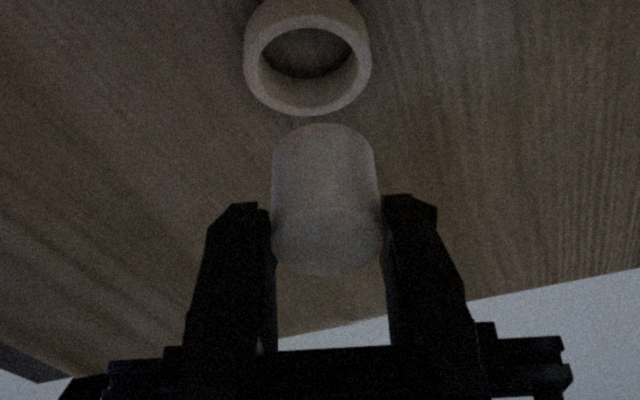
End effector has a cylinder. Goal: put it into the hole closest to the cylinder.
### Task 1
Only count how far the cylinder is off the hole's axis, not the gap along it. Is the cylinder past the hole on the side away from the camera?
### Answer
Yes
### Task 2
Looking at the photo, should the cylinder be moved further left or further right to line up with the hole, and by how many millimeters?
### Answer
Further left, 2.9 mm
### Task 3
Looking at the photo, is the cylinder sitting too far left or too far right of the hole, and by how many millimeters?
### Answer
Too far right, 2.9 mm
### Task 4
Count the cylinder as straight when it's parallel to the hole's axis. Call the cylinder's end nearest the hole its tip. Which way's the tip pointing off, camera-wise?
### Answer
Away from the camera.
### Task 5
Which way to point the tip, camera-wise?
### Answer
Toward the camera.
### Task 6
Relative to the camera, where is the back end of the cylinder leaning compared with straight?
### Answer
Toward the camera
